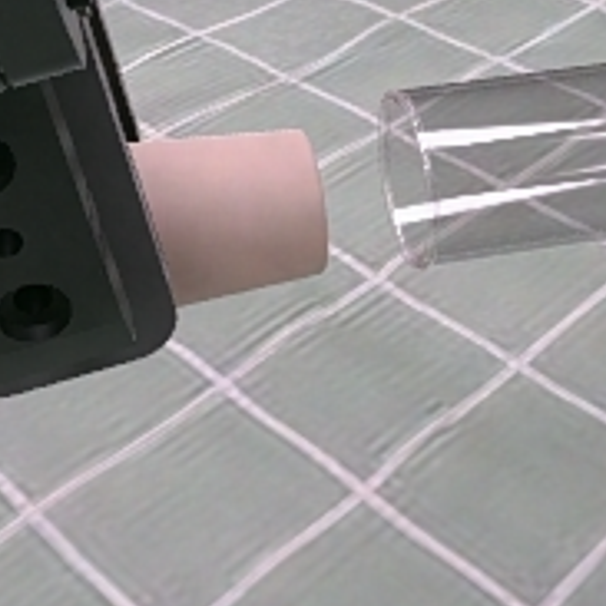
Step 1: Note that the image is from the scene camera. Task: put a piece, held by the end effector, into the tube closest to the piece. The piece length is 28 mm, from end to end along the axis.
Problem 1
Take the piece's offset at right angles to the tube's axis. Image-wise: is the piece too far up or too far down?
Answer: Too far down

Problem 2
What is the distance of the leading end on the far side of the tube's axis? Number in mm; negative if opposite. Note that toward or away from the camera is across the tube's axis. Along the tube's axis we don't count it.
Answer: -1.6

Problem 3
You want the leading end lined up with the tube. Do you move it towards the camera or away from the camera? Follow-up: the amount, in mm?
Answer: Away, 1.6 mm

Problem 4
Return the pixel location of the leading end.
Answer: (313, 200)

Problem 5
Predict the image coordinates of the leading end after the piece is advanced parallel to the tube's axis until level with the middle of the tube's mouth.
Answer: (406, 187)

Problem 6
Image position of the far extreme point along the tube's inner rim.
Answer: (382, 182)

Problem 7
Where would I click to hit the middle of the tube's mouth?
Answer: (401, 180)

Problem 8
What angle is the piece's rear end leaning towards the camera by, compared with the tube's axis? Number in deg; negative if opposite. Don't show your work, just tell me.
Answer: -1

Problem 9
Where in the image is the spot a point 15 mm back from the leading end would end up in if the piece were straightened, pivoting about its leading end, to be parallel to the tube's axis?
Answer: (173, 220)

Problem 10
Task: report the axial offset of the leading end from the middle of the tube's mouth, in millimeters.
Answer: 10.2 mm

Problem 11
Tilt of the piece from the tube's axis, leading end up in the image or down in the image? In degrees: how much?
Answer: Up, 1°

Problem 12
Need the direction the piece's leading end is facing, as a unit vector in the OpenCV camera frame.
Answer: [0.98, -0.14, 0.12]
